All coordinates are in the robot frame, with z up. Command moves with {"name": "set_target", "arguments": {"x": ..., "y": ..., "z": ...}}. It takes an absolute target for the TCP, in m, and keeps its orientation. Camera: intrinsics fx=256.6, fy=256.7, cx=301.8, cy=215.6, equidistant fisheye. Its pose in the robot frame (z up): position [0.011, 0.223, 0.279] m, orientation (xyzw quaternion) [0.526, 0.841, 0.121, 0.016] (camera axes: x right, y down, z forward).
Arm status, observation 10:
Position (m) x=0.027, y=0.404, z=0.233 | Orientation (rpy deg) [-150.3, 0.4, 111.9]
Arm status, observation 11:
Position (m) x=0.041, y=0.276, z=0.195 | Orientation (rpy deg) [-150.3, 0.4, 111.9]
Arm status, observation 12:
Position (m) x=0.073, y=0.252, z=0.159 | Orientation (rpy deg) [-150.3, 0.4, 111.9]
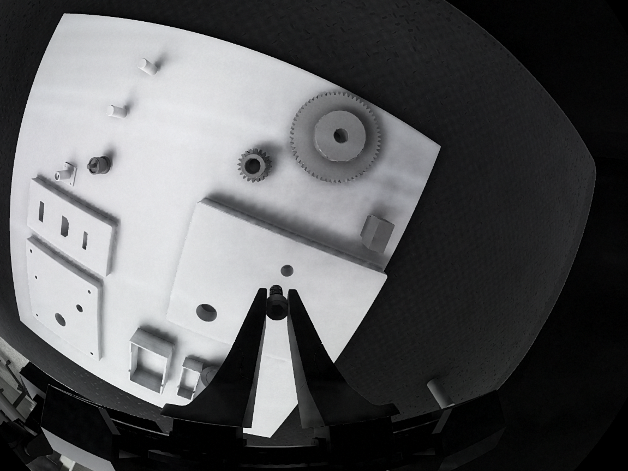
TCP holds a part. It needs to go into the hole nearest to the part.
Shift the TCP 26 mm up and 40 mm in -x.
{"name": "set_target", "arguments": {"x": 0.033, "y": 0.252, "z": 0.185}}
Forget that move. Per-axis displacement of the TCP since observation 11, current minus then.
x=0.032, y=-0.024, z=-0.036
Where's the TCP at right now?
x=0.073, y=0.252, z=0.159
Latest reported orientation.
[-150.3, 0.4, 111.9]
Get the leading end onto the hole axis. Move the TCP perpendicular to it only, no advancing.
{"name": "set_target", "arguments": {"x": 0.068, "y": 0.259, "z": 0.159}}
